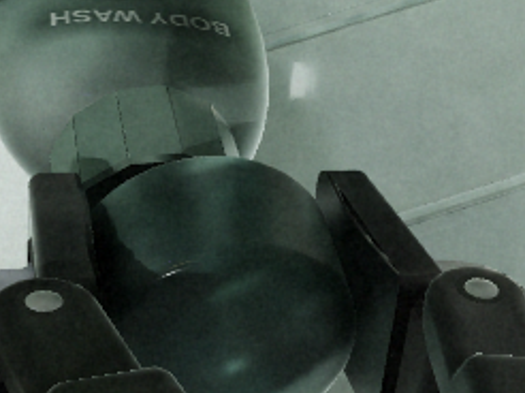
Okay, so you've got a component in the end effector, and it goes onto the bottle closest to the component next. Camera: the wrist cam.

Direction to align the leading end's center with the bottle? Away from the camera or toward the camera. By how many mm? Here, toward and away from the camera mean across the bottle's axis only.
Away, 8 mm
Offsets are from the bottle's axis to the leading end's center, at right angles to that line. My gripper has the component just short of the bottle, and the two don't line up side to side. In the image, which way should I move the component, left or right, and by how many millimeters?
Left, 6 mm
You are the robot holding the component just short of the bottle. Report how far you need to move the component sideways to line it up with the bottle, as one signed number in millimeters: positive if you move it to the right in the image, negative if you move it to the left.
-6 mm
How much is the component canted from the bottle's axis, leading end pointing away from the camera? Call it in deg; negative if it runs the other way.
1
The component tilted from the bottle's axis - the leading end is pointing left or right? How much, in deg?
0°
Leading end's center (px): (199, 249)
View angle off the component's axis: 40°
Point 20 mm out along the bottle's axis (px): (173, 321)
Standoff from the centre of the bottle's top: 14 mm
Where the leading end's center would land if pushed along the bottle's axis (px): (185, 189)
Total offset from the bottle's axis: 10 mm
